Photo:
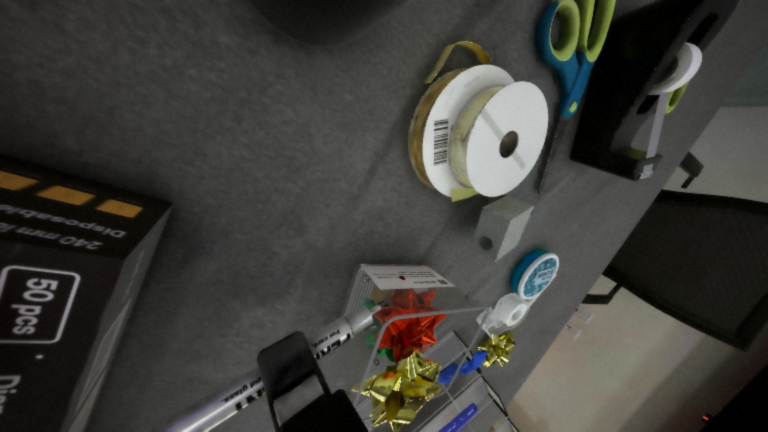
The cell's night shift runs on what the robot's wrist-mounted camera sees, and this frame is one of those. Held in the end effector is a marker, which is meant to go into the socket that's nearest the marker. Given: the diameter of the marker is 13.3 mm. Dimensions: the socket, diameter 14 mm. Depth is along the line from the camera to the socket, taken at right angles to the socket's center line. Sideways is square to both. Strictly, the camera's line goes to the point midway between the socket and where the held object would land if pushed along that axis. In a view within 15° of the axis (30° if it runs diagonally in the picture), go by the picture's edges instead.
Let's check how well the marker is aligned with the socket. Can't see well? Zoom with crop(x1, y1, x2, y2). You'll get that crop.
crop(300, 150, 530, 380)
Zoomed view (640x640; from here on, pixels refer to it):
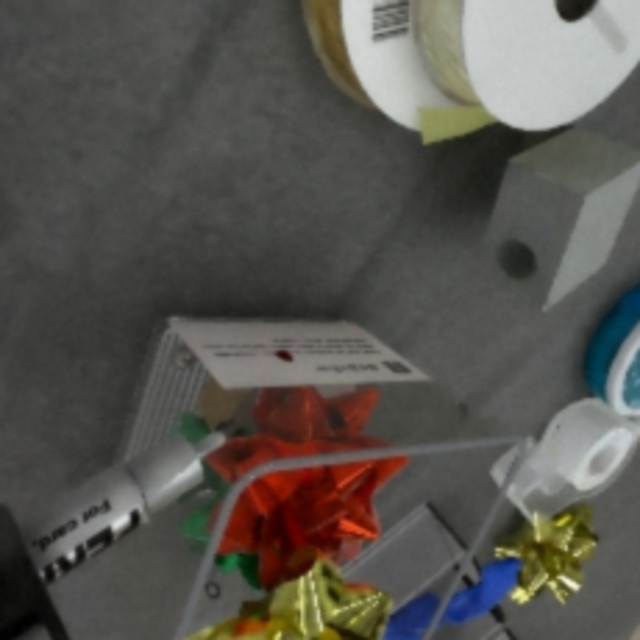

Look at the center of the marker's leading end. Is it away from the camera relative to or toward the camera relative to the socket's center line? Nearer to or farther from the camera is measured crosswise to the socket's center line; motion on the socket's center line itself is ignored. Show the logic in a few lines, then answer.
Leading end at (223, 435), socket at (515, 259)
Gap along the axis ≈ 122.6 mm
Pushed straight in, it lands at (520, 245)
Its miss has a component of 11.9 px toward the camera
Scale that way ≈ 2.54 px/mm
Offset = 11.9 / 2.54 = 4.7 mm
Answer: toward

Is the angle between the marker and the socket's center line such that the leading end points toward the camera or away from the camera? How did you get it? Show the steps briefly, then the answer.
Leading end at (223, 435)
30 mm back along its center line: (97, 512)
If it were straight, that would be at (101, 513)
The difference has a component of 3.8 px away from the camera
At about 1.27 px/mm, that's 3.8 / 1.27 = 3.0 mm
Its rear end leans asin(3.0 / 30) = 6° that way, so its leading end points toward the camera
Answer: toward
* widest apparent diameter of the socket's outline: 45 px
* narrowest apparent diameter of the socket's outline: 34 px
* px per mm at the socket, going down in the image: 3.2
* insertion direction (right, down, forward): [0.78, -0.28, 0.56]
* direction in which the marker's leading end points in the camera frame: [0.82, -0.32, 0.48]
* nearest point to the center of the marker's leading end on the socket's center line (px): (222, 452)
